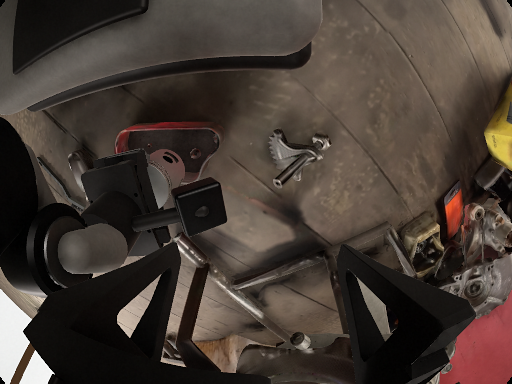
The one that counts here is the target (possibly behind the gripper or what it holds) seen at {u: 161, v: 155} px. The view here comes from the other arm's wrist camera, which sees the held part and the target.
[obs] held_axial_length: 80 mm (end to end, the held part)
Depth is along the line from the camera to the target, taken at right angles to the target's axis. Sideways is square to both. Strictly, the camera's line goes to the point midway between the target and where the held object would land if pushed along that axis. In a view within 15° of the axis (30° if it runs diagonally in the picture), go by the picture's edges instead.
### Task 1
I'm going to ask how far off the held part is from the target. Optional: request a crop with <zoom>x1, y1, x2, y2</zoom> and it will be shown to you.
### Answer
<zoom>30, 20, 250, 240</zoom>
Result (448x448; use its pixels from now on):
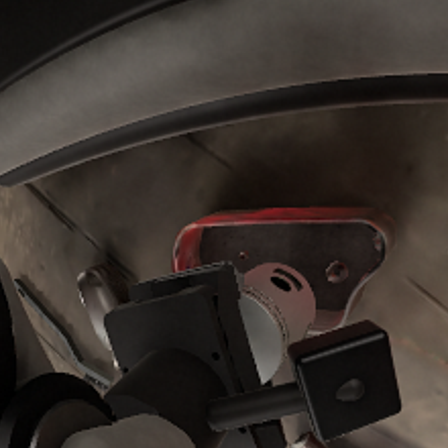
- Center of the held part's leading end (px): [275, 304]
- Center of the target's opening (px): [266, 275]
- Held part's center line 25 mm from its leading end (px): [263, 315]
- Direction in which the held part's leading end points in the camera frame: [-0.01, -0.40, 0.91]

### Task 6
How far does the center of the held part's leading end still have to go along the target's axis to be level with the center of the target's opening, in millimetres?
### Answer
Hard to tell from this far: roughly 0 to 28 mm. A closer look would settle it.
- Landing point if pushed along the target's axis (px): [277, 303]
